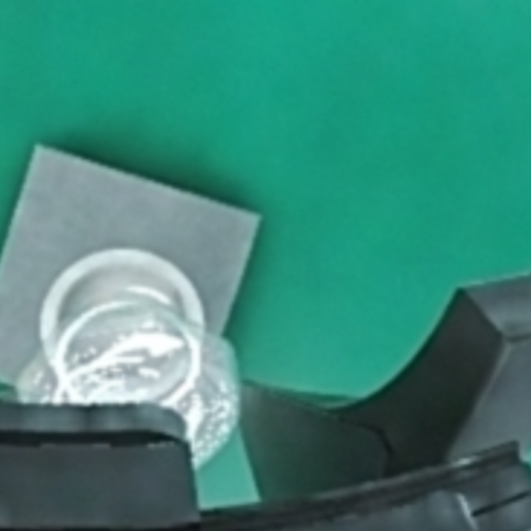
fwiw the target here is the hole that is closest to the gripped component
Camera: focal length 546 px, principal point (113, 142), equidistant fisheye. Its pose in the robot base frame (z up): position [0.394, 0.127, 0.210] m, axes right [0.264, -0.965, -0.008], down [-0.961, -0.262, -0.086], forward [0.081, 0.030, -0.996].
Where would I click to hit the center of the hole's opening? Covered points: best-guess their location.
(122, 329)
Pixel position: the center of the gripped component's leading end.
(126, 340)
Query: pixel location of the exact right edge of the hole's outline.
(191, 325)
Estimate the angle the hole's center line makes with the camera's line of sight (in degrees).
15
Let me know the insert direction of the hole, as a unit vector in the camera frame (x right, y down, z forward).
[0.01, 0.09, 1.00]
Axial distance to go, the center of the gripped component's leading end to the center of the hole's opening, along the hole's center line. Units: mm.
Hard to tell when looking along the axis: probably 0 to 11 mm. A side view would help.
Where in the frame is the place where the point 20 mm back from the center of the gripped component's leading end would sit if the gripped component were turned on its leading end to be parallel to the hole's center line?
(127, 357)
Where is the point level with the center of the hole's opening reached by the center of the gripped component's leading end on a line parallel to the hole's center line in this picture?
(126, 335)
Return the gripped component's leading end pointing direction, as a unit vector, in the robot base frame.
[0.28, 0.10, -0.96]
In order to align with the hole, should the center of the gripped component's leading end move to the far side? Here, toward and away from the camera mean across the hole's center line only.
No
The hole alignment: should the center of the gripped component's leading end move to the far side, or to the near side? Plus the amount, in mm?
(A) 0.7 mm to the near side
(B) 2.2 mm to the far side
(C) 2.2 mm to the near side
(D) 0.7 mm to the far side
C
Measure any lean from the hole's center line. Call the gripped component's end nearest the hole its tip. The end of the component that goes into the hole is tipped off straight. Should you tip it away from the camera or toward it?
away
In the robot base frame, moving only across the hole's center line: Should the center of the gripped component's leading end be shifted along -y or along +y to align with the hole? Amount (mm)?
1.9 mm +y
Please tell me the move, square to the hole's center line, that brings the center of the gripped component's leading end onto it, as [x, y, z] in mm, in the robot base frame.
[1.7, 1.9, 0.0]
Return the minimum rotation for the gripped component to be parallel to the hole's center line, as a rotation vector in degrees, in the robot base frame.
[-6, 16, 0]
